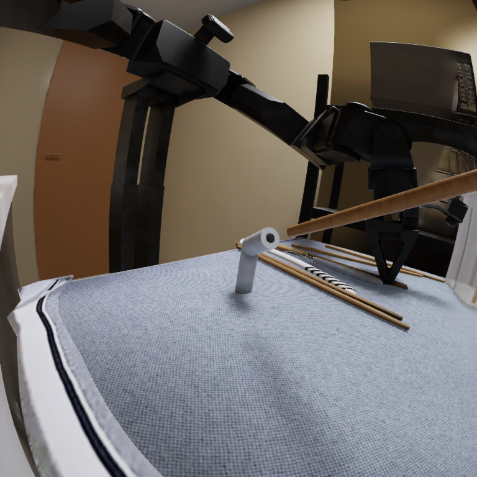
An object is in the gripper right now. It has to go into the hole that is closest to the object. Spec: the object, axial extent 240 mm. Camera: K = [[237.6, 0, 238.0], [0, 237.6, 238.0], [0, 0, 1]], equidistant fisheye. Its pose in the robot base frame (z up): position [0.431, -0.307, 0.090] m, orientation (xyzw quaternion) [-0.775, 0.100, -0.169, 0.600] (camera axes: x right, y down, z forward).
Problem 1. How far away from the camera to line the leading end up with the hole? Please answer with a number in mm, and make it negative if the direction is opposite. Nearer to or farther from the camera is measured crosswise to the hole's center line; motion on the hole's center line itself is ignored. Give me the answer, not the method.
+5

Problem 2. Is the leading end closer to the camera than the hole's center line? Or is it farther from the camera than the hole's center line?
Closer

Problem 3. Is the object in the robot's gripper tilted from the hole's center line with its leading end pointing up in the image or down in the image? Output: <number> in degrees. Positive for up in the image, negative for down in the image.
+4

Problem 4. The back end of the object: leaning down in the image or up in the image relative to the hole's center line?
Down

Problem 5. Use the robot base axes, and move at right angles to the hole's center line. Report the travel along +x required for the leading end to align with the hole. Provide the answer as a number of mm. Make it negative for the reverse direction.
+4

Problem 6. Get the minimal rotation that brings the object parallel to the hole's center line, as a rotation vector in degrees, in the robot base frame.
[-5, 0, 0]

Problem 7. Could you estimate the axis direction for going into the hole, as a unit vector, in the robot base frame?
[-0.03, 0.88, -0.47]
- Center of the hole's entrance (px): [270, 238]
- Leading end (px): [290, 232]
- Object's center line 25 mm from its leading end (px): [319, 224]
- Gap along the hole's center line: 29 mm
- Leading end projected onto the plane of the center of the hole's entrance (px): [266, 242]
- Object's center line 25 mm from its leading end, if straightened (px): [318, 220]
